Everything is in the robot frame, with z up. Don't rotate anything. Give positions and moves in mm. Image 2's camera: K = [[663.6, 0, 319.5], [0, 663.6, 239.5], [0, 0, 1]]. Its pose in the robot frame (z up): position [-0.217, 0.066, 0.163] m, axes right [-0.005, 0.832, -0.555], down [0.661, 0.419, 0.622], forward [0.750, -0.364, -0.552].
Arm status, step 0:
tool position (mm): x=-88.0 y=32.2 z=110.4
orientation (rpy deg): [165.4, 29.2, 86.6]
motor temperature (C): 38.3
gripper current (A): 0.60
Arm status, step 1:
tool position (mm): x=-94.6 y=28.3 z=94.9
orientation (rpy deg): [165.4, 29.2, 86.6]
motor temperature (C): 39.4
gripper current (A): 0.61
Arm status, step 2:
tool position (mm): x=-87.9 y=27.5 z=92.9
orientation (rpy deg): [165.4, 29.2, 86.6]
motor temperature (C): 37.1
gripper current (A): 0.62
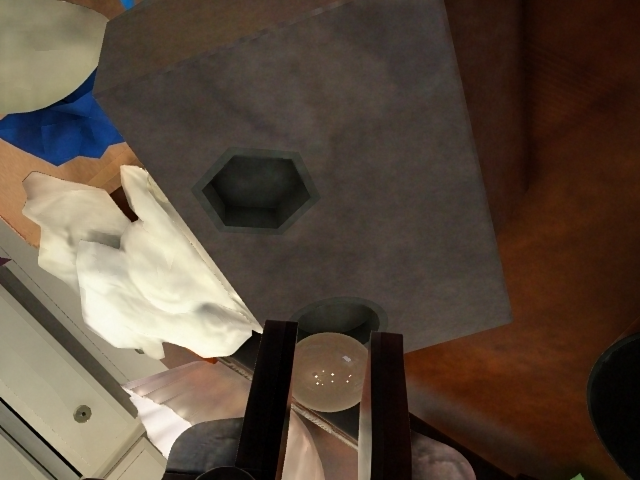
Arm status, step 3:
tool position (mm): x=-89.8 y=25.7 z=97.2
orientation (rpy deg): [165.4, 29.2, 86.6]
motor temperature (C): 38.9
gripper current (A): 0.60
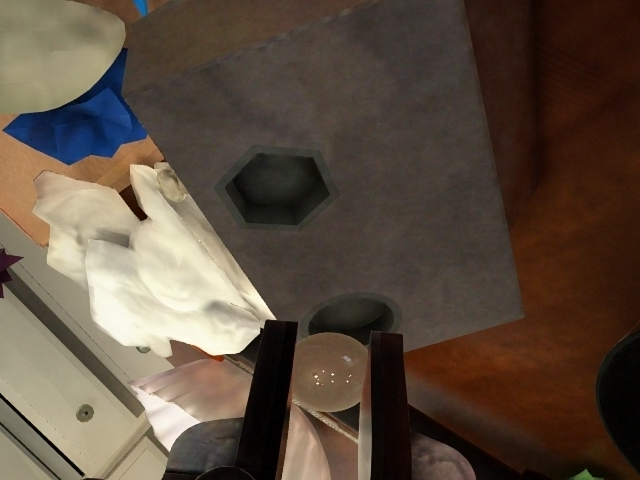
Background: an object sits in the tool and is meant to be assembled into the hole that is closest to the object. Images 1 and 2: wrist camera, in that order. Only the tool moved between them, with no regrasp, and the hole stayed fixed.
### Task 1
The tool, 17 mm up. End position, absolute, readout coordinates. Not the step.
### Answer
x=-89.8 y=25.7 z=114.2
